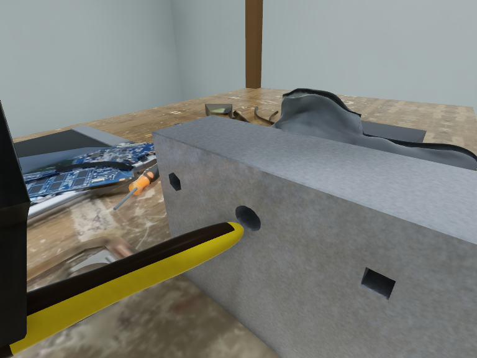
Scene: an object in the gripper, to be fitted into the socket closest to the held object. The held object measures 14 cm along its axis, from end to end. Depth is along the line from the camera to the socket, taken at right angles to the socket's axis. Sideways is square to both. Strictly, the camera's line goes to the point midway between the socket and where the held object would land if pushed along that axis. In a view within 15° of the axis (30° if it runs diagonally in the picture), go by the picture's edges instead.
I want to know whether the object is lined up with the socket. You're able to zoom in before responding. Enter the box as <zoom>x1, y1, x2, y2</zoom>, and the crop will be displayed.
<zoom>130, 160, 280, 310</zoom>
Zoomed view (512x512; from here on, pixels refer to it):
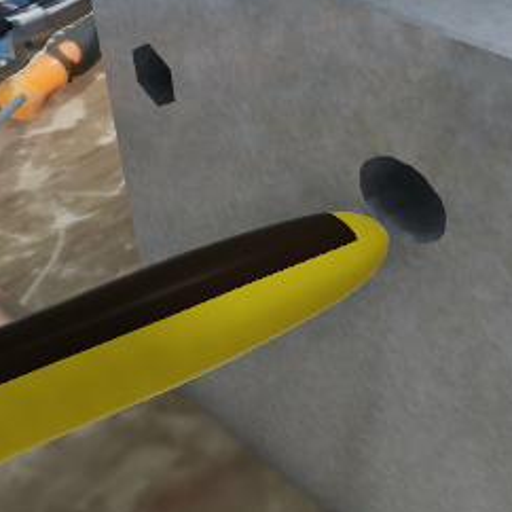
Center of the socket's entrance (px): (401, 200)
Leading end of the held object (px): (376, 232)
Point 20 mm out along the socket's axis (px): (266, 299)
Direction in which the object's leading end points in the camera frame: [0.73, -0.18, 0.66]
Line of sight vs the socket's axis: 51.9 deg
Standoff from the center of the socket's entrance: 3.3 mm
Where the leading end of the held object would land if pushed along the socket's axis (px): (395, 218)

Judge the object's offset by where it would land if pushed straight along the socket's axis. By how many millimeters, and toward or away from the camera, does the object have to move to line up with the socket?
2.7 mm toward the camera.

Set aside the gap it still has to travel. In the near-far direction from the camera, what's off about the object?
It's too far from the camera.

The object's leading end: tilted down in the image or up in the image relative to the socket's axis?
Down
